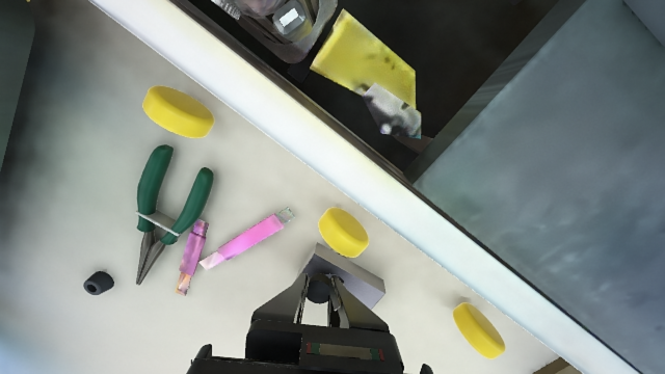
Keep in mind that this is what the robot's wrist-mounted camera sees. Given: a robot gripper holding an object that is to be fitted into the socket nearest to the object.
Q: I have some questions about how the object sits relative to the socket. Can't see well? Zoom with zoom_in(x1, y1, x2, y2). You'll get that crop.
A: zoom_in(250, 230, 360, 340)
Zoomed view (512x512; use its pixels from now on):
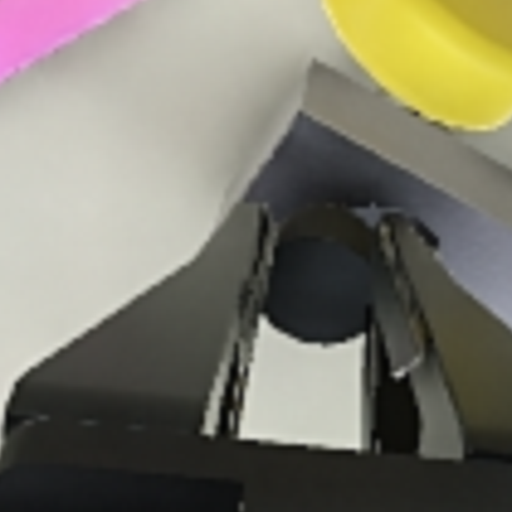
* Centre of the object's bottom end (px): (327, 244)
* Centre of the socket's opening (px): (380, 255)
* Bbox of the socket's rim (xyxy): [320, 206, 440, 303]
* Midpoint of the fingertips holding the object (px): (320, 249)
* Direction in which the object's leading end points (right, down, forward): [0.10, -0.30, 0.95]
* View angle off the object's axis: 41°
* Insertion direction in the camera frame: [0.09, -0.31, 0.95]
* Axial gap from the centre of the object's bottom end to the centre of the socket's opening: 2.8 mm
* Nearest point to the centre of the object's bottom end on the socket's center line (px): (379, 266)
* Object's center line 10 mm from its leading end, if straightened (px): (319, 284)
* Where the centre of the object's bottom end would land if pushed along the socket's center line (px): (329, 233)
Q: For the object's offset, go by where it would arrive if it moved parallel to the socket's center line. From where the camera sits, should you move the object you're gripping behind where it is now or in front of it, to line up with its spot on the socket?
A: Behind
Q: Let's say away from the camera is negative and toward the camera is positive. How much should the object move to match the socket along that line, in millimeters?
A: -2.8 mm
